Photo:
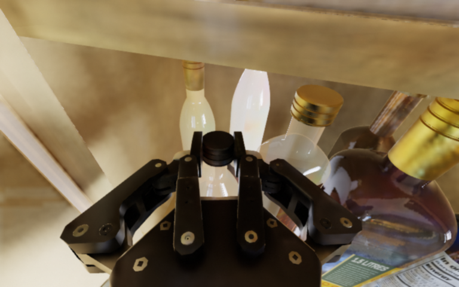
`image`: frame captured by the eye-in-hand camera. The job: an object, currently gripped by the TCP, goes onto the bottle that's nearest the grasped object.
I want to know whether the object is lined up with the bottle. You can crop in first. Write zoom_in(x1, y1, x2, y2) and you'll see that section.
zoom_in(180, 100, 280, 200)
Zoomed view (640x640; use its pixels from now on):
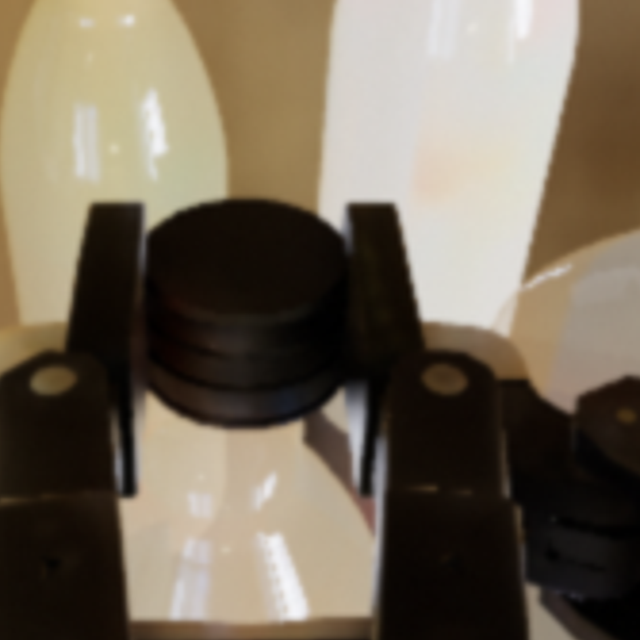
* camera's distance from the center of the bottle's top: 17.3 cm
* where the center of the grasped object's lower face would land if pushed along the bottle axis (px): (244, 378)

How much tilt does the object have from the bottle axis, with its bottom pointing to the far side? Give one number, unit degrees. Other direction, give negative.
-7

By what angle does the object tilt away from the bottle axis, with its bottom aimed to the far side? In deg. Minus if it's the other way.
-7
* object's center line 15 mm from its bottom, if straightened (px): (246, 284)
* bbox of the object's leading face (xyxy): [140, 299, 348, 431]

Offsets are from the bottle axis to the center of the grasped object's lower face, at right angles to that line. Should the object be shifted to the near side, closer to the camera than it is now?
Yes
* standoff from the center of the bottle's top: 0.36 cm
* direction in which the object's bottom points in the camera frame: [-0.04, 0.81, 0.58]
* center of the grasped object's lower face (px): (244, 360)

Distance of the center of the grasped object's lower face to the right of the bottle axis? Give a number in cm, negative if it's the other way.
0.35
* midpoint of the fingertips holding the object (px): (245, 263)
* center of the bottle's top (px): (220, 386)
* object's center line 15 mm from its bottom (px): (245, 275)
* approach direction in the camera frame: [-0.06, 0.74, 0.67]
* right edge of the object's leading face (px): (348, 360)
